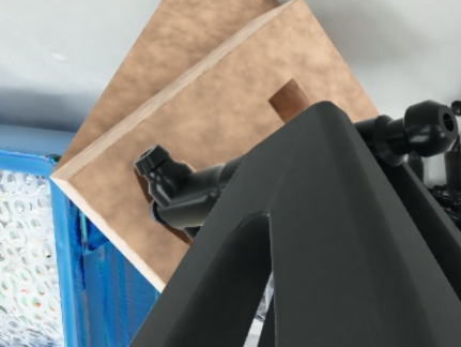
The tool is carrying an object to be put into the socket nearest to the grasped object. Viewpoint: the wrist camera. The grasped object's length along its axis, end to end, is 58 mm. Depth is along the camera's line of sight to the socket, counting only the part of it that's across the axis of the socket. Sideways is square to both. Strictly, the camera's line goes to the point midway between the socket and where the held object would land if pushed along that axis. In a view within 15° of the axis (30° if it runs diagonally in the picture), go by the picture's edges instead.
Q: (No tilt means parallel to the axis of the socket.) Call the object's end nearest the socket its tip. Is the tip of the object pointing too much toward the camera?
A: Yes
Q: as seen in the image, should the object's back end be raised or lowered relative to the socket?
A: it should be lowered.
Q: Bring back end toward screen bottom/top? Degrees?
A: Toward screen bottom, 15.7°
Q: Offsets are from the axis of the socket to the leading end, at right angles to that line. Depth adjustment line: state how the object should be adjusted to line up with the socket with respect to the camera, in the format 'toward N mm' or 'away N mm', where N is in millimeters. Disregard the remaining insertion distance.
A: away 10.9 mm
